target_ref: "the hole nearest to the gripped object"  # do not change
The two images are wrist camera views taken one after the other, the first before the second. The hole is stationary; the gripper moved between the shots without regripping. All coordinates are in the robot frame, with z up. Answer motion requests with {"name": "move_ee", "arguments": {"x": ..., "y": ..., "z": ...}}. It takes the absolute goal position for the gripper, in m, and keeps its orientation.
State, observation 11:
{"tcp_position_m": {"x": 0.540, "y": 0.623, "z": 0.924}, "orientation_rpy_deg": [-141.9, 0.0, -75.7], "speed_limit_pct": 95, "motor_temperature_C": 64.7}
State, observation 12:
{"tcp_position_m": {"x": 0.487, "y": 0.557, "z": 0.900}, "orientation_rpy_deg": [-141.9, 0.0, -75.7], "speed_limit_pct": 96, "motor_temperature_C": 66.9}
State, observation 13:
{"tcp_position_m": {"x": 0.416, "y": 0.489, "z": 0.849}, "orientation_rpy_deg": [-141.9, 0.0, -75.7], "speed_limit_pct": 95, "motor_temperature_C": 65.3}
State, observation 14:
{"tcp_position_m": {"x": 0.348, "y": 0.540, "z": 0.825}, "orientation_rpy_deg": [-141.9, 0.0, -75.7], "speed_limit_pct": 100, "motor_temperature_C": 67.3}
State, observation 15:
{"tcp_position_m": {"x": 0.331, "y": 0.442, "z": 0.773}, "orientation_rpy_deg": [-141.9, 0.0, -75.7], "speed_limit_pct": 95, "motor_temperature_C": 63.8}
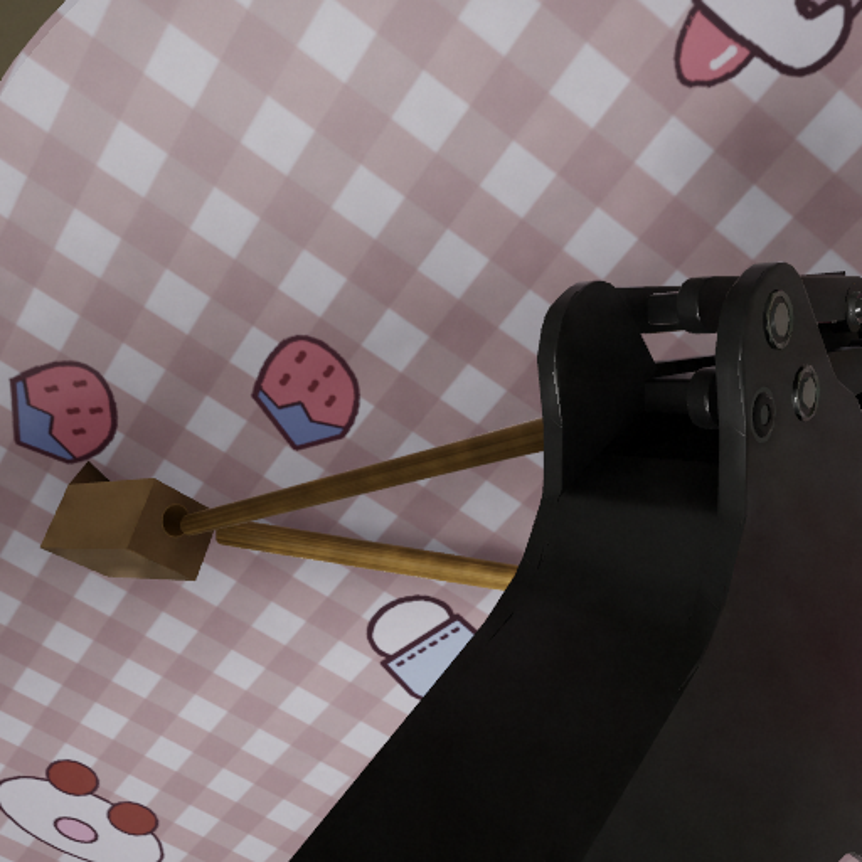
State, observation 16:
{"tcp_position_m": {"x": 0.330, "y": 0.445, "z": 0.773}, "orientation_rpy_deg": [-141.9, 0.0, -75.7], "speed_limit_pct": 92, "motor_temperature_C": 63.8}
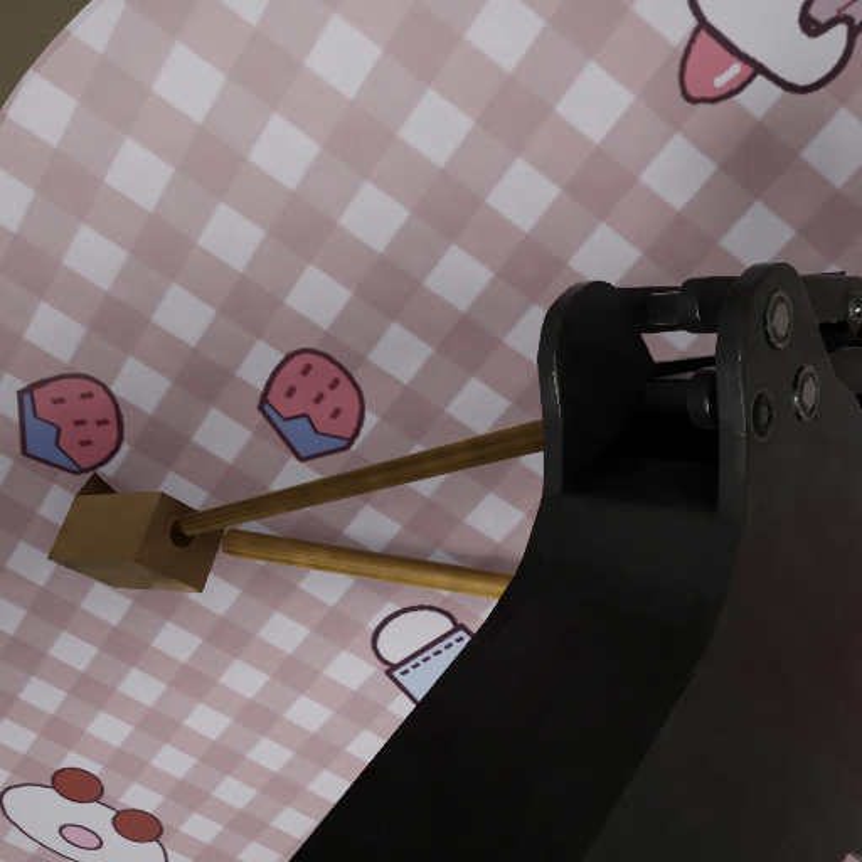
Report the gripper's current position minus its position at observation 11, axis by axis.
{"x": -0.210, "y": -0.178, "z": -0.151}
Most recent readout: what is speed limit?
92%
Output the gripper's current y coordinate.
0.445
